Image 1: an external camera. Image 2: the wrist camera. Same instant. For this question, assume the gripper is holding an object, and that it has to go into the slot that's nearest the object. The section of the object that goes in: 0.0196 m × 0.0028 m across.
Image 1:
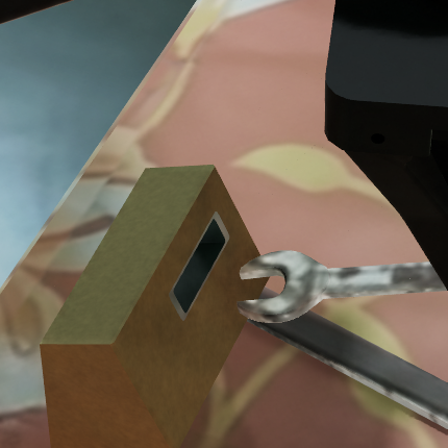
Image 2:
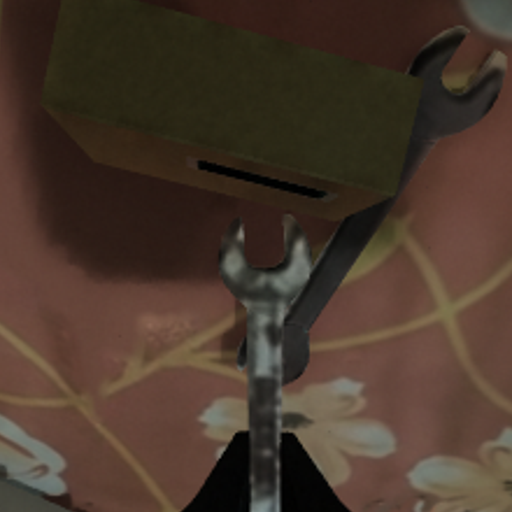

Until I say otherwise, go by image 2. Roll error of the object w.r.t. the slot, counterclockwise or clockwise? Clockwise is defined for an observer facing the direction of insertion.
Counterclockwise

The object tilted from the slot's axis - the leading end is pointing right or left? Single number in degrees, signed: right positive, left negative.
-13

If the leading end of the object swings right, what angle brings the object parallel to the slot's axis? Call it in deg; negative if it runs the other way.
13

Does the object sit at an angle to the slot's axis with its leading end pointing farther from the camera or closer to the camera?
Closer

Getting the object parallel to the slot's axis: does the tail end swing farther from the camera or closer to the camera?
Closer

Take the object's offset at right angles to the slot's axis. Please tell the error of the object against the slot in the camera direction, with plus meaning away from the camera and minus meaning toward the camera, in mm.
+10.6 mm

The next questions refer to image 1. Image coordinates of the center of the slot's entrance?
[199, 265]

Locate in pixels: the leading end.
[238, 289]

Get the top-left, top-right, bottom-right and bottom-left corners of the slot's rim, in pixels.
[213, 217], [226, 240], [185, 314], [172, 291]

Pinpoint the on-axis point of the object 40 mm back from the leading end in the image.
[412, 278]

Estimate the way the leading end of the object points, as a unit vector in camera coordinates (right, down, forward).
[-0.94, 0.07, 0.33]

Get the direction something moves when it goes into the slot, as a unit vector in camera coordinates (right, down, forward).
[-0.80, 0.03, 0.60]

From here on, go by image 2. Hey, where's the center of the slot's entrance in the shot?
[261, 180]

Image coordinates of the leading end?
[264, 214]

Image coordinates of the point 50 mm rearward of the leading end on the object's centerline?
[263, 435]

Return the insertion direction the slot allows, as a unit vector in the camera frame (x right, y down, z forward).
[0.23, -0.97, -0.05]

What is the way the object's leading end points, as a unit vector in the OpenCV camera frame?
[-0.01, -0.97, -0.23]

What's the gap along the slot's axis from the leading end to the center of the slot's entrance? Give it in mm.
4.2 mm

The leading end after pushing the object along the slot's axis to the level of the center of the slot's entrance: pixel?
[269, 194]

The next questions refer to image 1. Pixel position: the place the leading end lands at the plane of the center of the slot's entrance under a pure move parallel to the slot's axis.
[222, 289]
